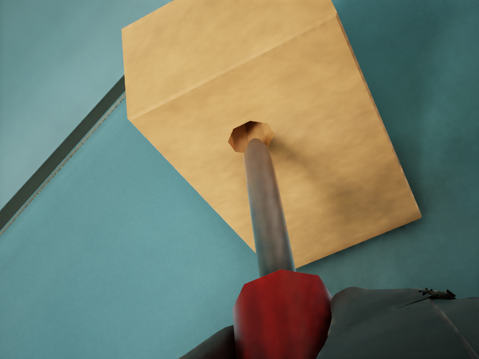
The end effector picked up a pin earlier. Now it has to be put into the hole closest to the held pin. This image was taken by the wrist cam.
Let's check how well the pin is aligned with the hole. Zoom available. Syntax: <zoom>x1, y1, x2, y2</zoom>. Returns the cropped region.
<zoom>150, 30, 400, 280</zoom>
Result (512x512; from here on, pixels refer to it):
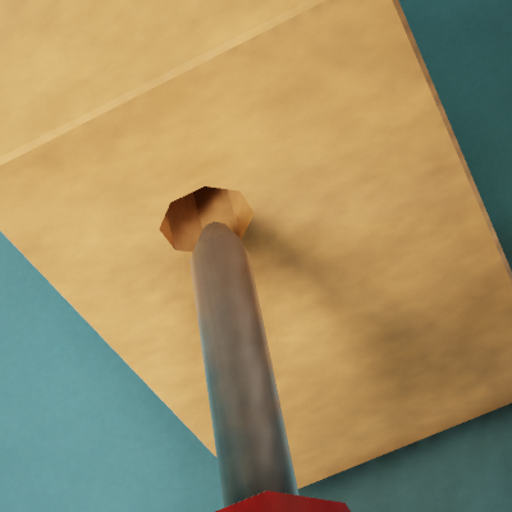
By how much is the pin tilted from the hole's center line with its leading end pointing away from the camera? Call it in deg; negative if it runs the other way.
11
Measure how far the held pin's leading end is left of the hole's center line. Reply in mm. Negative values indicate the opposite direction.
0
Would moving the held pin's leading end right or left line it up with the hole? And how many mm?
0 mm
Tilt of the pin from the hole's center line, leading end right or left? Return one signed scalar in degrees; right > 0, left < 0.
3
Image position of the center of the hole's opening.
(206, 221)
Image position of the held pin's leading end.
(214, 231)
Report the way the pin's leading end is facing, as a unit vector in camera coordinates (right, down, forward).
[-0.08, -0.63, 0.77]
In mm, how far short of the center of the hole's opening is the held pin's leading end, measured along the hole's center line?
2 mm
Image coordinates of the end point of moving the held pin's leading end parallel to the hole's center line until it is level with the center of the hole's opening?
(211, 220)
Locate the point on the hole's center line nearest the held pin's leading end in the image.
(209, 232)
